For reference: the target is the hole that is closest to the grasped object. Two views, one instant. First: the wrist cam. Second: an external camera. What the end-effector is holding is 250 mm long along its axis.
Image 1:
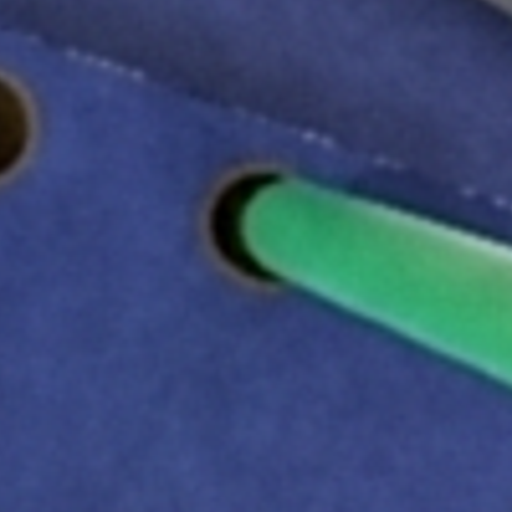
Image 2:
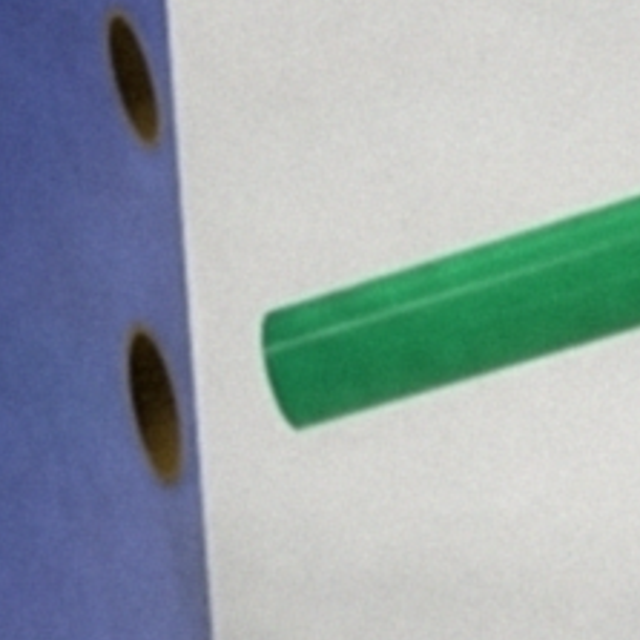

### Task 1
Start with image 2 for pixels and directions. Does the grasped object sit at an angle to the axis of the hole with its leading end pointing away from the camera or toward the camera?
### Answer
away
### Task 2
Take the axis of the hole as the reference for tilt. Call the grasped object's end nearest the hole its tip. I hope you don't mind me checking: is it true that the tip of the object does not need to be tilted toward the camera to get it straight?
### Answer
No
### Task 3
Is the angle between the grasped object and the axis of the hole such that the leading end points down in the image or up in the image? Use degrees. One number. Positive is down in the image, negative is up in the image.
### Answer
3
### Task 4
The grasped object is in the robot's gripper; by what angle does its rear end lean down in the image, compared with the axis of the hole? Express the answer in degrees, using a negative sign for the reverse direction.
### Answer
-3
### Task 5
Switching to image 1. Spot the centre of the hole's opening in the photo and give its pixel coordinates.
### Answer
[267, 227]
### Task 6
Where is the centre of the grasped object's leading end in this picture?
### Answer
[293, 228]
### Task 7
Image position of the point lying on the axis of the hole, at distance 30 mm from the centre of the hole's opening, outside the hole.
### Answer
[362, 230]
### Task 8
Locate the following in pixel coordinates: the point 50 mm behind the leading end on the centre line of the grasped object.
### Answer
[455, 293]
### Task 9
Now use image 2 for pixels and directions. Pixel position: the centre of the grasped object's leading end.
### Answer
[285, 370]
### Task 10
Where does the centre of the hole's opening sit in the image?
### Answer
[154, 404]
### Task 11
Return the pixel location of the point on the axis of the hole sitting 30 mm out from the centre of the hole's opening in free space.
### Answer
[580, 303]
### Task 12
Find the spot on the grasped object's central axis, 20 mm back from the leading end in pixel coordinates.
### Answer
[564, 289]
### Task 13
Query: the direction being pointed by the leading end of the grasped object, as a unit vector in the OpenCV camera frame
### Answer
[-0.93, 0.24, 0.28]
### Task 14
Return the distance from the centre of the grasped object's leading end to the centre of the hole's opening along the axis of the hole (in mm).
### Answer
9 mm
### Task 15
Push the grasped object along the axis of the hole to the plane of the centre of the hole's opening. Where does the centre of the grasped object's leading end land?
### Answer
[154, 402]
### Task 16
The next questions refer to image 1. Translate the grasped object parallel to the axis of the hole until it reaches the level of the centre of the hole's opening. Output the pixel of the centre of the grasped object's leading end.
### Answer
[265, 227]
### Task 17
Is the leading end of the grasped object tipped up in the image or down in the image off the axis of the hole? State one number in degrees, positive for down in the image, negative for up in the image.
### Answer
-5
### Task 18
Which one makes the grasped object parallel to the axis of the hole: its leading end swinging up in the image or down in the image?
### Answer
down
